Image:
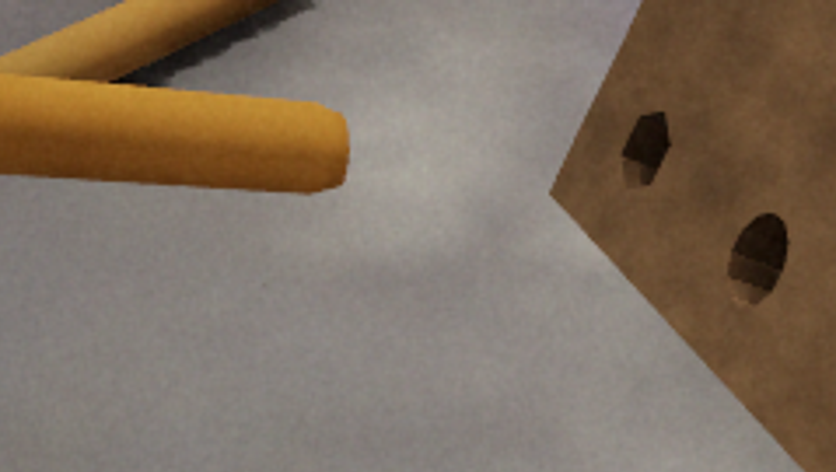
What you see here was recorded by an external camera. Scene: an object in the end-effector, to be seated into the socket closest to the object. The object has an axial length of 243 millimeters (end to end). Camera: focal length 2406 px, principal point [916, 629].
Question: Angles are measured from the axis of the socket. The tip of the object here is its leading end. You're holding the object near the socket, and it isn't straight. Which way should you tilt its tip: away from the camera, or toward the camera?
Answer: away
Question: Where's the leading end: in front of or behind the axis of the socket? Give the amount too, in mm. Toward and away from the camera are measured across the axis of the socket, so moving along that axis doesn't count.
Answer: behind, 3 mm
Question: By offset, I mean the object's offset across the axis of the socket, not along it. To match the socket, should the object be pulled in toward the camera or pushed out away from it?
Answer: Pulled in
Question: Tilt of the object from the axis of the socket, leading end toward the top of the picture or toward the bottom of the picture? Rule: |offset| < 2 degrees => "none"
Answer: up
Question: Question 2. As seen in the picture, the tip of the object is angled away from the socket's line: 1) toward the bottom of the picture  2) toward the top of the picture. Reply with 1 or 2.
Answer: 2
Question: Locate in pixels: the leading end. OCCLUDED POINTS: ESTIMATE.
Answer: [340, 150]
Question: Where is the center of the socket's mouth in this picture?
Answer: [757, 260]
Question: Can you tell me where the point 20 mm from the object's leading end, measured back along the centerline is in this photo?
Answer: [49, 128]
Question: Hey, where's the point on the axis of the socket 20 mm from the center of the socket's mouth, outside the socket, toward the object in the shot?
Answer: [548, 181]
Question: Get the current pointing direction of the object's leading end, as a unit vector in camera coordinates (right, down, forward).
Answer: [0.88, -0.02, 0.47]
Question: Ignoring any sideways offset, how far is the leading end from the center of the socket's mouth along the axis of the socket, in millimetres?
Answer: 35 mm
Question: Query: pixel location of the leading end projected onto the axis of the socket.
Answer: [373, 115]
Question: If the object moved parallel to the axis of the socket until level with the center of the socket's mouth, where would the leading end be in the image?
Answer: [721, 288]
